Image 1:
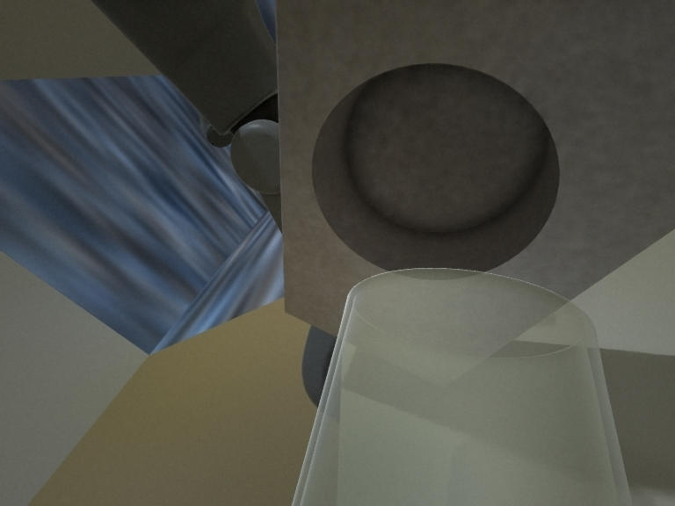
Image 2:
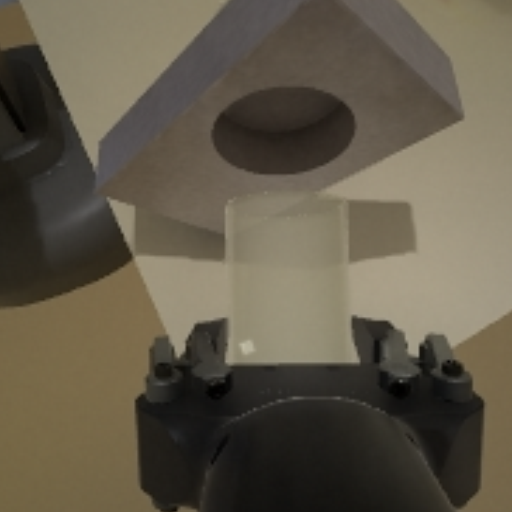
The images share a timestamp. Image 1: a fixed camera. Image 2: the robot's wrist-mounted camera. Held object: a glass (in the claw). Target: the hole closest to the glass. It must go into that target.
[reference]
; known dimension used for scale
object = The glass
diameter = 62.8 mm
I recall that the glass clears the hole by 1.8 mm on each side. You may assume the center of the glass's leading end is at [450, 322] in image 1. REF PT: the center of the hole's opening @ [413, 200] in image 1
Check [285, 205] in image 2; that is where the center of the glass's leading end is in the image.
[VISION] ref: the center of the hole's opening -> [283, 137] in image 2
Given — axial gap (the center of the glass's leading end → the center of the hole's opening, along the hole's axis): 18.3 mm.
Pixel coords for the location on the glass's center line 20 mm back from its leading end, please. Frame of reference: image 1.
[446, 396]

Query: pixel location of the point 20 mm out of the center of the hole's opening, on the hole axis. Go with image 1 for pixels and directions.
[395, 243]

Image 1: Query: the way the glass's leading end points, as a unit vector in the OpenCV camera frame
[0.26, -0.82, 0.51]

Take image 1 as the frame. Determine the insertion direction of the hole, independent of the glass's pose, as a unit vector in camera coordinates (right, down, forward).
[0.40, -0.65, 0.64]

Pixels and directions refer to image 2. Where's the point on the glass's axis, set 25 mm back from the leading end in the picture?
[286, 253]

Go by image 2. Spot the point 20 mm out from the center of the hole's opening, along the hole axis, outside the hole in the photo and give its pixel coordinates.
[285, 174]

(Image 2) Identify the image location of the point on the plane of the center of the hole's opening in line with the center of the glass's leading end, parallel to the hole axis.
[283, 175]

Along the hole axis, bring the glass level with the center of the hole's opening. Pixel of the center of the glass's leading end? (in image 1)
[457, 278]

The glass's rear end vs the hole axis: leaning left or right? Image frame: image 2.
left

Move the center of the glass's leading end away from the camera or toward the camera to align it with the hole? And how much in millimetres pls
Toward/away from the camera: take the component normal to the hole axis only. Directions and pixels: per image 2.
33 mm toward

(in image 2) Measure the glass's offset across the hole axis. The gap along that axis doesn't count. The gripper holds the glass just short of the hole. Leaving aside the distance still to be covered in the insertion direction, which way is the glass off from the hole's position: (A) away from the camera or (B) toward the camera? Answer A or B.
A

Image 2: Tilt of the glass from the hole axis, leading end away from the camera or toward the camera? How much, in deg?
14.6 deg toward

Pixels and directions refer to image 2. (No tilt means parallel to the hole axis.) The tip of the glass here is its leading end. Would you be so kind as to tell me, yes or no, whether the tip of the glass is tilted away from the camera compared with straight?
No

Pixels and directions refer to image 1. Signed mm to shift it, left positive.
19 mm

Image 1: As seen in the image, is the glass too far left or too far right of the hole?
Too far right
